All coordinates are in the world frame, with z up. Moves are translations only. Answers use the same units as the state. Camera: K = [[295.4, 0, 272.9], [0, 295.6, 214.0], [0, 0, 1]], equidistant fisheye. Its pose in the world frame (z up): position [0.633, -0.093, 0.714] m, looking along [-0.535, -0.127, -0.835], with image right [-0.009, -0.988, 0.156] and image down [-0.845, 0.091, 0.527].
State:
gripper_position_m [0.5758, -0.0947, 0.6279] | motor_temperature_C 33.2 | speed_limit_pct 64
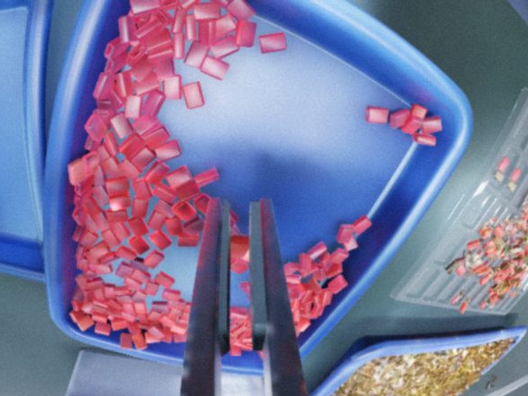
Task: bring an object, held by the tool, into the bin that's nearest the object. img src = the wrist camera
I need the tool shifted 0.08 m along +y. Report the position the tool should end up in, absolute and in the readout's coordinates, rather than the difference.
[0.5758, -0.0147, 0.6279]

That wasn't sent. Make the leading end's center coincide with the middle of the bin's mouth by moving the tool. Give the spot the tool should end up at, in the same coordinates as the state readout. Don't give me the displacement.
[0.5540, -0.0891, 0.6046]
